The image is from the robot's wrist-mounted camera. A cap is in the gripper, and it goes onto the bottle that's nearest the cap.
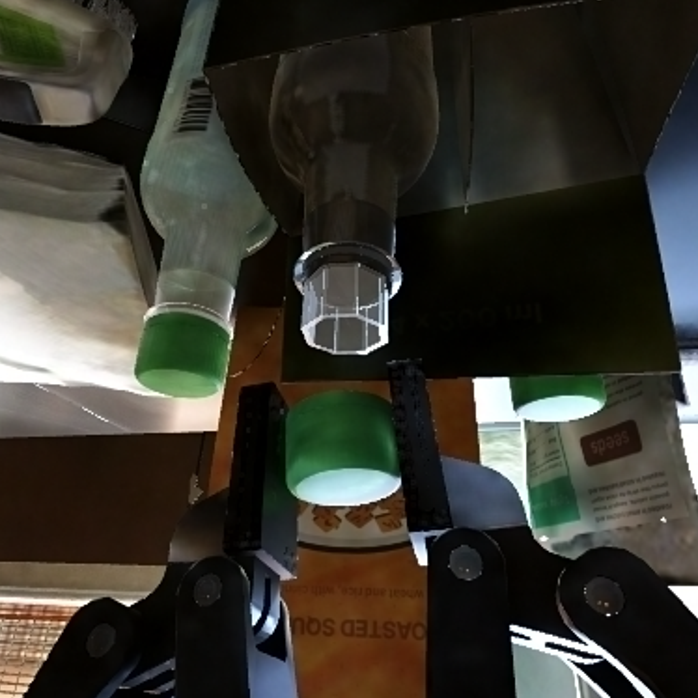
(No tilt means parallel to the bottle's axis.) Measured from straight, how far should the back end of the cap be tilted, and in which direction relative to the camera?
10°, away from the camera
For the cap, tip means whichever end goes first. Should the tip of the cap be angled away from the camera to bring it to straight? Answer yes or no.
no
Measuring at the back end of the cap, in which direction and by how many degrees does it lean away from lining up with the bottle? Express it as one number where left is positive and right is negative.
-5°
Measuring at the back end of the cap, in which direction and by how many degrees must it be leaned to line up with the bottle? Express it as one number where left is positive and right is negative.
+5°
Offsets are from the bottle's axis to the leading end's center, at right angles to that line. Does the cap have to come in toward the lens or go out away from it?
in
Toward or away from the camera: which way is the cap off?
Away from the camera
